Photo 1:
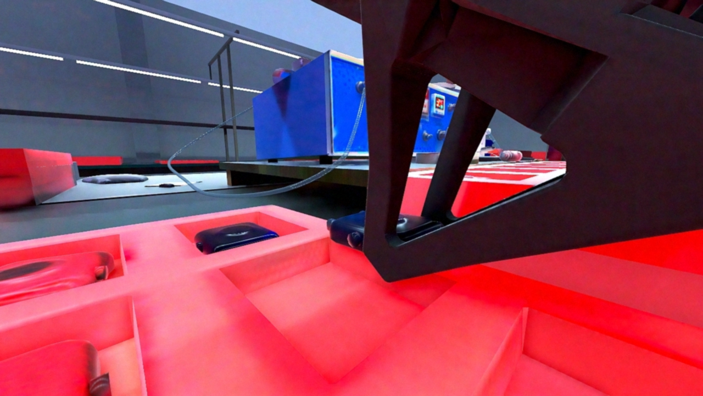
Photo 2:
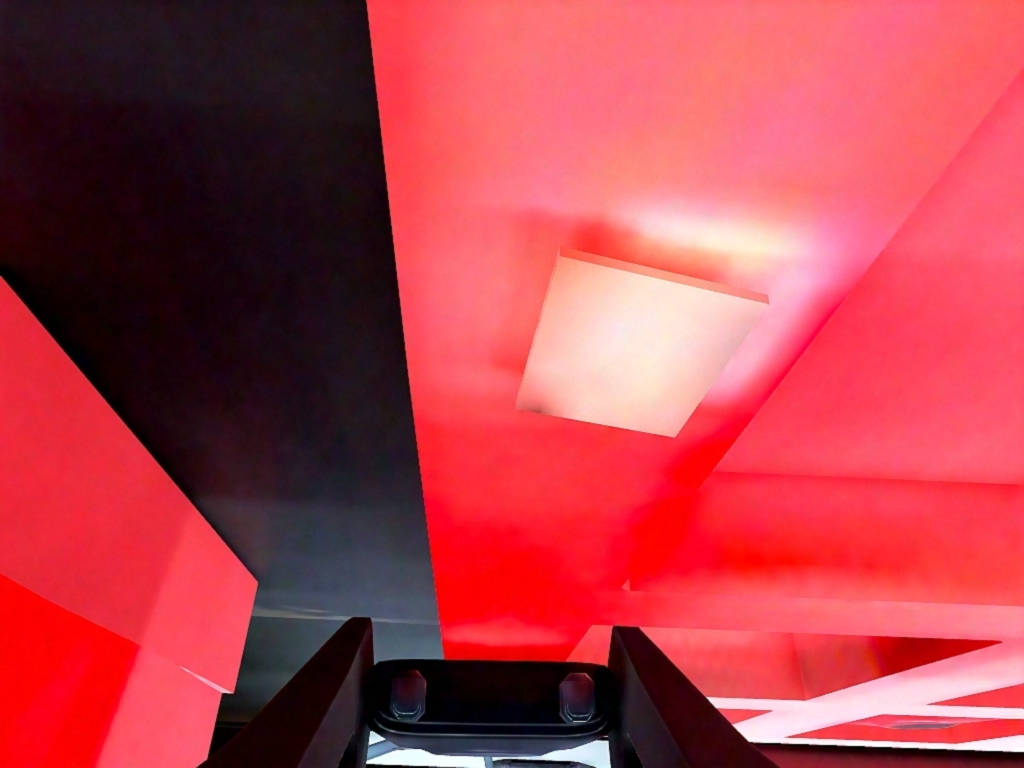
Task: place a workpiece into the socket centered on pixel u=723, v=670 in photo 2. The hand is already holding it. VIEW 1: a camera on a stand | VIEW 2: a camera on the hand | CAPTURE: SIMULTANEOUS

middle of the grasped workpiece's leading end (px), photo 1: (385, 240)
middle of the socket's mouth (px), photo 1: (330, 275)
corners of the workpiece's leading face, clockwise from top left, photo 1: (323, 239), (375, 223), (450, 240), (401, 268)
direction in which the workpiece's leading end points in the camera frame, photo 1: [0.03, 0.99, 0.17]
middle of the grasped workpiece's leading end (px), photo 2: (489, 678)
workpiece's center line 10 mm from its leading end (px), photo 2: (487, 751)
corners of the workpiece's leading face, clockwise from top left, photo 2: (359, 656), (625, 661), (582, 694), (389, 691)
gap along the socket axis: 2 mm
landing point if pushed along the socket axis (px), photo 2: (489, 667)
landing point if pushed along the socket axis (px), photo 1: (385, 243)
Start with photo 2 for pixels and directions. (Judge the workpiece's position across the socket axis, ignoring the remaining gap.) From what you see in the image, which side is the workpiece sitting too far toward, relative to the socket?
The left
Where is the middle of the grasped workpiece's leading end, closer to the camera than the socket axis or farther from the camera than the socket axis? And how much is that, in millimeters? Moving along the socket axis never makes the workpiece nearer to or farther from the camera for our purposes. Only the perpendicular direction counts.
0 mm
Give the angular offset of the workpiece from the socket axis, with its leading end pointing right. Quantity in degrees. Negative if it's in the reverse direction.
-1
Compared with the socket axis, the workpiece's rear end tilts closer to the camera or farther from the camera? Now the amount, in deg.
1 degree farther
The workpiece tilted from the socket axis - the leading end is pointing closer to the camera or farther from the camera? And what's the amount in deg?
1 degree closer
